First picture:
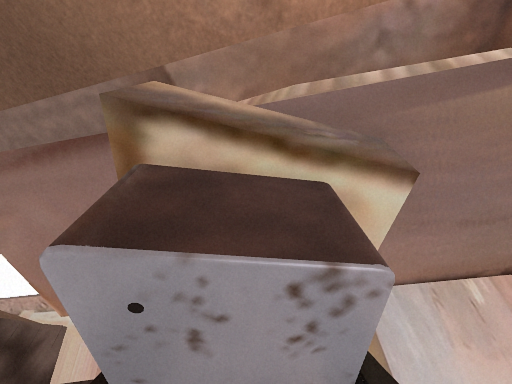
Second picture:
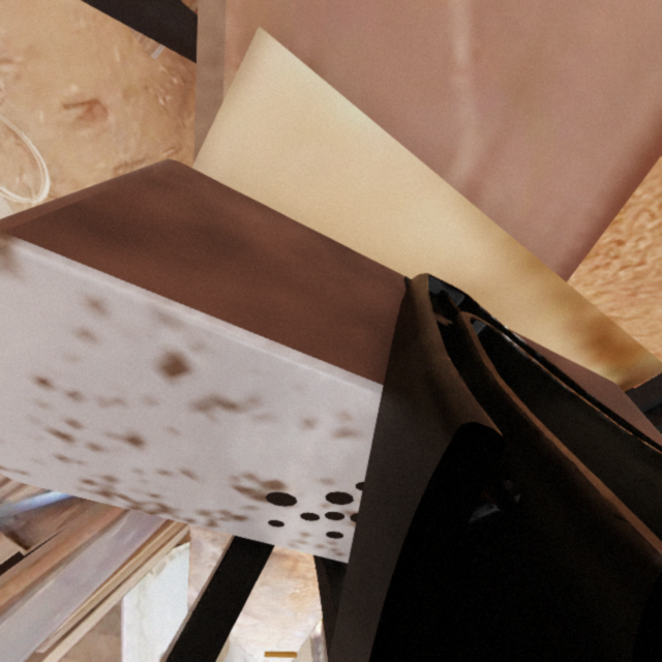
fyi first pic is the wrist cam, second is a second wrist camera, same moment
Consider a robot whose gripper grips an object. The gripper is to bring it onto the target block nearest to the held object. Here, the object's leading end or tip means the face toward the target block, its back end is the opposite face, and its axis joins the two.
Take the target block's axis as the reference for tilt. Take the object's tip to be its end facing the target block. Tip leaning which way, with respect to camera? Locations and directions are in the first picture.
Away from the camera.

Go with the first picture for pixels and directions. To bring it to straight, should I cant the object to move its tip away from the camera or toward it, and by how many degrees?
Tip toward the camera, 4°

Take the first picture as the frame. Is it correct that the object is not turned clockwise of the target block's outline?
Yes

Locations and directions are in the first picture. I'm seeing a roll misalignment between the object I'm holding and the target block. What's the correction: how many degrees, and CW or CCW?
7° CW

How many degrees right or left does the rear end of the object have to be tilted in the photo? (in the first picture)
7° left.

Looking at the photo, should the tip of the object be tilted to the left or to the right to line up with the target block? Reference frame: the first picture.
To the right.

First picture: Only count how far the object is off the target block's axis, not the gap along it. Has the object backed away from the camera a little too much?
Yes

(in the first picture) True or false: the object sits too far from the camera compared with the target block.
True

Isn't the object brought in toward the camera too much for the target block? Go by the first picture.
No
